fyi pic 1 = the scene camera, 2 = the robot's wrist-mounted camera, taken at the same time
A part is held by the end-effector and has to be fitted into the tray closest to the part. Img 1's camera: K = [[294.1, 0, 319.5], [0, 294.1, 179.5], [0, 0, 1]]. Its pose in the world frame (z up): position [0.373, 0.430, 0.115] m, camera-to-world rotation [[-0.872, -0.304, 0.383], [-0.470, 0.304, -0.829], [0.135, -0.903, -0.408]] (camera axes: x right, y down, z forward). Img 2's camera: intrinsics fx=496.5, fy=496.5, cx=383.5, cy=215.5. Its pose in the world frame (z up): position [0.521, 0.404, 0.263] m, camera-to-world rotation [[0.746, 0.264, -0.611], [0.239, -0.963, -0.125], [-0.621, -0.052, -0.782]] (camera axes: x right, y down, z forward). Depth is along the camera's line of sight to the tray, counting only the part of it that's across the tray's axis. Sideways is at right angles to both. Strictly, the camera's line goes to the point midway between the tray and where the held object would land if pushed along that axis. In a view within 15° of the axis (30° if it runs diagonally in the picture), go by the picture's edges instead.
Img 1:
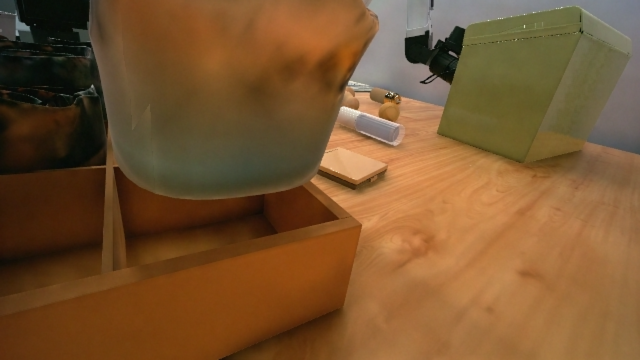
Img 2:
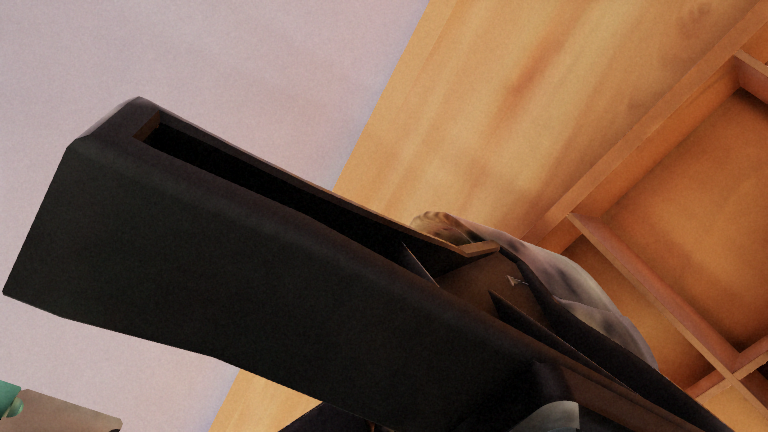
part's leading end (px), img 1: (220, 133)
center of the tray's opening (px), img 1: (219, 191)
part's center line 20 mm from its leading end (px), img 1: (224, 89)
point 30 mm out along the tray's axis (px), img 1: (219, 128)
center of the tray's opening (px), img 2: (562, 351)
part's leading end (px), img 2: (536, 363)
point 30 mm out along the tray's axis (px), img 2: (535, 364)
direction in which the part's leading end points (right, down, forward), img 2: [0.75, 0.24, 0.61]
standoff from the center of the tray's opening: 28 mm
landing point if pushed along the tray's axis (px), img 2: (561, 351)
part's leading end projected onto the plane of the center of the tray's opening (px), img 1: (220, 191)
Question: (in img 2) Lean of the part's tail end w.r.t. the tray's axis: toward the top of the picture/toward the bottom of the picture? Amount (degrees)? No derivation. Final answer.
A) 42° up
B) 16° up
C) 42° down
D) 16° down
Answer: B
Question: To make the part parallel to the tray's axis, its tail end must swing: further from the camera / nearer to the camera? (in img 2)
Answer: nearer
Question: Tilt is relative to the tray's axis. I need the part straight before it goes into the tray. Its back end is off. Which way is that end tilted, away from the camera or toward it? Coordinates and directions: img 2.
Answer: Away from the camera.
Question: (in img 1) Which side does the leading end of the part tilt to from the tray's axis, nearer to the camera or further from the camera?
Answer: further
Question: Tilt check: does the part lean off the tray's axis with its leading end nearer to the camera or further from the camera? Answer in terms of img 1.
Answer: further
